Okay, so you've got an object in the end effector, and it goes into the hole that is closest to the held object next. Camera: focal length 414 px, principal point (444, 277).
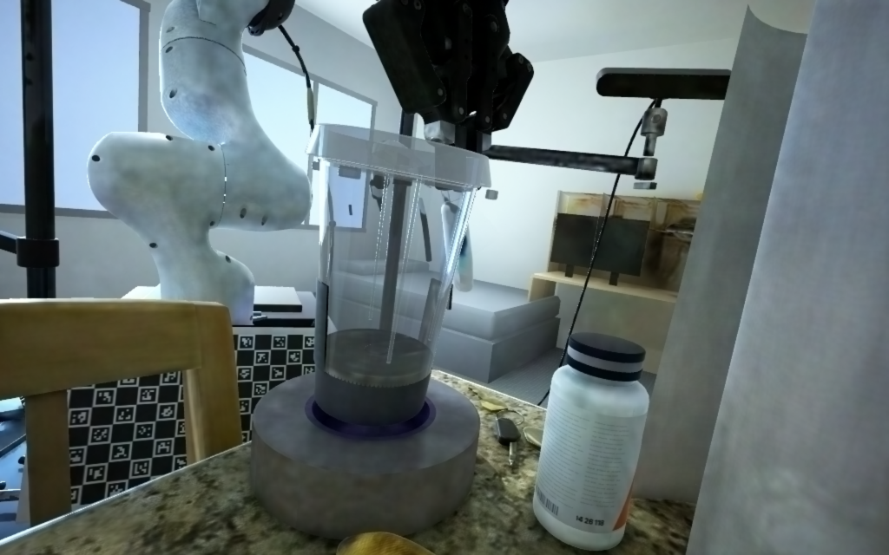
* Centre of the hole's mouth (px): (372, 406)
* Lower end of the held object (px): (370, 395)
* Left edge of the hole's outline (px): (312, 403)
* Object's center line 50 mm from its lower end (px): (380, 323)
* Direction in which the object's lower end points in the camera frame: [-0.16, 0.96, 0.22]
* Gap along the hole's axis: 6.2 mm
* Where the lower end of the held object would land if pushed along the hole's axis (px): (369, 404)
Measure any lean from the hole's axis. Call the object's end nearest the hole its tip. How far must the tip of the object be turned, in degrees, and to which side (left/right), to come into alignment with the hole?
2.2 degrees, right
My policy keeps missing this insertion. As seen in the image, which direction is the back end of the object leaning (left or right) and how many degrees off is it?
Right, 2.2 degrees
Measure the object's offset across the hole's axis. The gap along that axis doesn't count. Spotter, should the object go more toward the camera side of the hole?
Yes
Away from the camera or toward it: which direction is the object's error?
Away from the camera.
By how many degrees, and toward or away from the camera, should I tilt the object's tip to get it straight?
5.2 degrees, toward the camera.
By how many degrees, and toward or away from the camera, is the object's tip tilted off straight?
5.2 degrees, away from the camera.
